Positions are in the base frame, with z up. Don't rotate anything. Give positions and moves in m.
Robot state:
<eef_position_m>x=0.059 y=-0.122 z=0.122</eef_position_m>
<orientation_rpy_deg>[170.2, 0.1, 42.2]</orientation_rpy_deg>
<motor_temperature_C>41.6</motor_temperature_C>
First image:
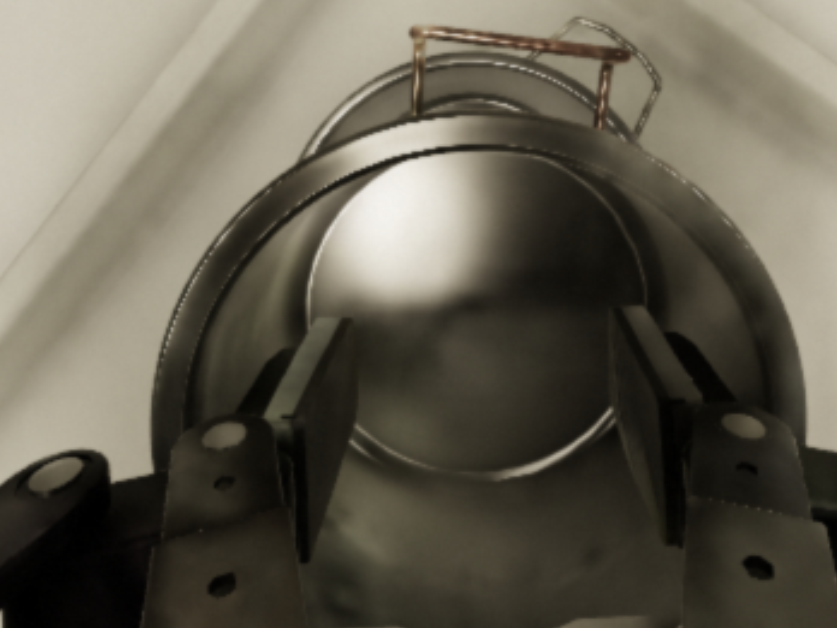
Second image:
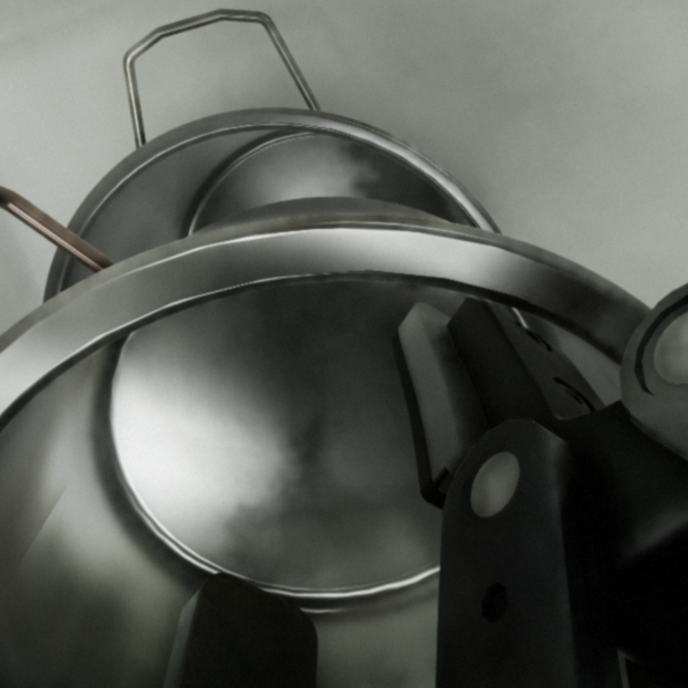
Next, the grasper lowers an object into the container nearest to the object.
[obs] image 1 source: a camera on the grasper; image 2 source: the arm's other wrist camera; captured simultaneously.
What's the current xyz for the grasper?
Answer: x=0.059 y=-0.122 z=0.122
